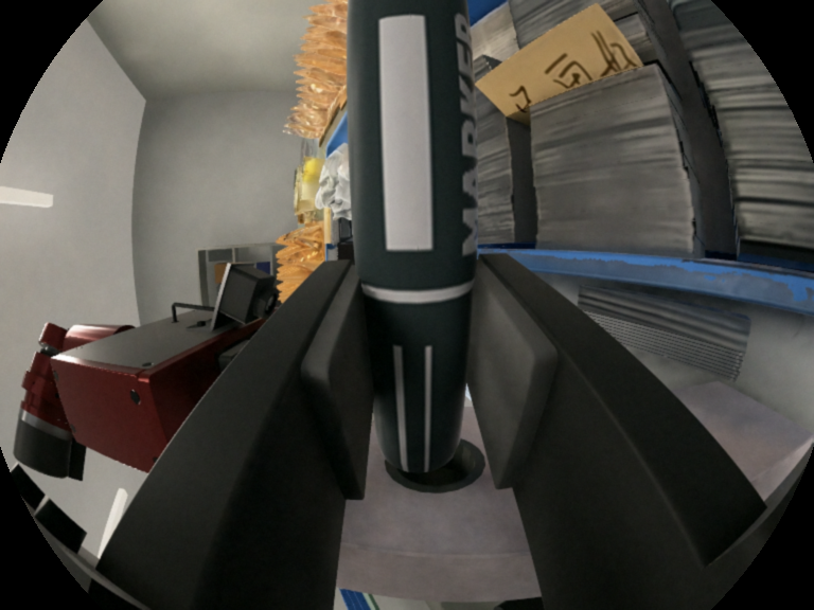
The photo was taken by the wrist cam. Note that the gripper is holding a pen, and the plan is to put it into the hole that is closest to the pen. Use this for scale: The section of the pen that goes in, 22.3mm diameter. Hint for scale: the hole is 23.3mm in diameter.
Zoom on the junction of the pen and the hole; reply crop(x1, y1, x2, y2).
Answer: crop(180, 120, 670, 610)
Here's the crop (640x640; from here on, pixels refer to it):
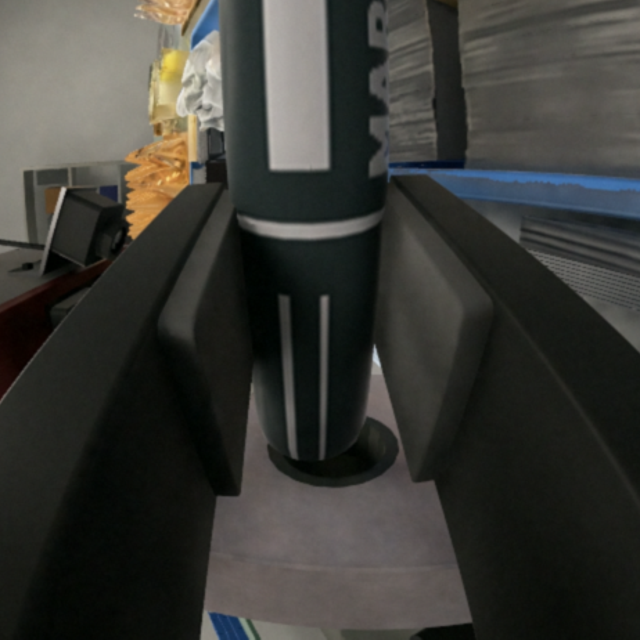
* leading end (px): (311, 422)
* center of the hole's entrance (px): (333, 444)
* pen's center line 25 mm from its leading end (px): (310, 327)
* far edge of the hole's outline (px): (332, 416)
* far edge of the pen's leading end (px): (312, 388)
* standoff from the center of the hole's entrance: 7.6 mm
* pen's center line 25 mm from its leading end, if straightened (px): (310, 311)
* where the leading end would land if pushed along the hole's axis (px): (311, 449)
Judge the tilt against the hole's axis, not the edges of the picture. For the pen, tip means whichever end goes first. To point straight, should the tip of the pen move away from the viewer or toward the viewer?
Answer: toward
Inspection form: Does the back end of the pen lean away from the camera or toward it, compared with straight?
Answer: The back end leans 15° toward the camera.
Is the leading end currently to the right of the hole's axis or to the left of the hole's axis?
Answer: left
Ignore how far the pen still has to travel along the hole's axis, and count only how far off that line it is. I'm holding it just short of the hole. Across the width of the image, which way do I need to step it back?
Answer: To the right.
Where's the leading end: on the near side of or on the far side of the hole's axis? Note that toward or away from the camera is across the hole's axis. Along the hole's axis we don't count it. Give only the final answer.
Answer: near side
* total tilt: 15°
